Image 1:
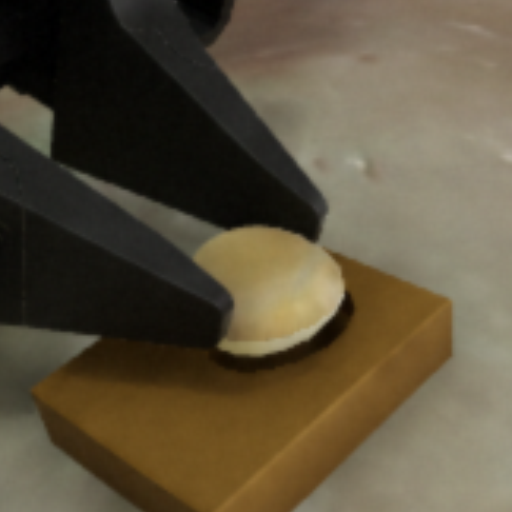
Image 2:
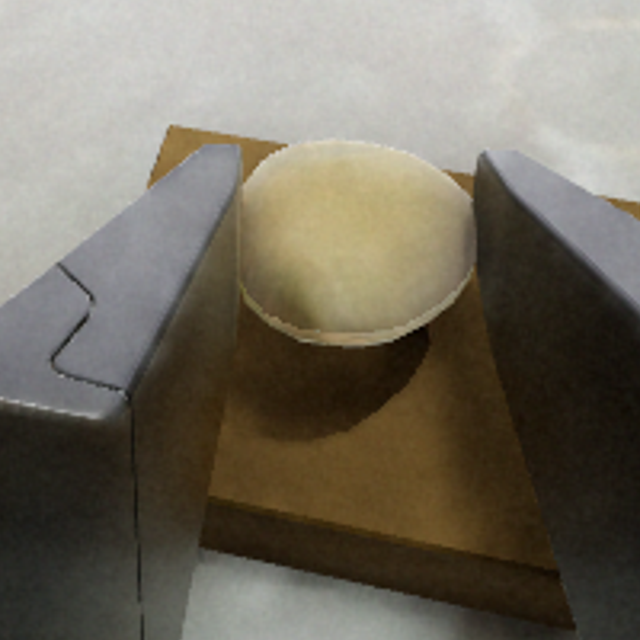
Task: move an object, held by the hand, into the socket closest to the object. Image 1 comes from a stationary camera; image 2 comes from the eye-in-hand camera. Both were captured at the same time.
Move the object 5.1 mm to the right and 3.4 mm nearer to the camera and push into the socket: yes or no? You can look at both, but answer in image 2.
No. That move goes the wrong way. Swing the object's rear end 8 degrees nearer to the camera, pivoting on its lower end. Shift the object 5.1 mm to the left and 3.4 mm nearer to the camera. Then push it straight in.
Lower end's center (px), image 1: [261, 306]
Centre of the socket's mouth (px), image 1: [269, 314]
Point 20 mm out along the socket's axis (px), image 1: [255, 221]
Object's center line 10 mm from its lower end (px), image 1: [261, 261]
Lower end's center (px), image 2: [349, 261]
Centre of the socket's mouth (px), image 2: [299, 313]
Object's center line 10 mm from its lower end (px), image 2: [355, 197]
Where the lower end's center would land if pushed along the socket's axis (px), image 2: [345, 292]
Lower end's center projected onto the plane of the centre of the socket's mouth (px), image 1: [266, 335]
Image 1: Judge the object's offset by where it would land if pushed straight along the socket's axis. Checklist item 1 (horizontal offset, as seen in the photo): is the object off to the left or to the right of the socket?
Left
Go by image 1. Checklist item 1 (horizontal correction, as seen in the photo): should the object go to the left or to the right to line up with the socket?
Right
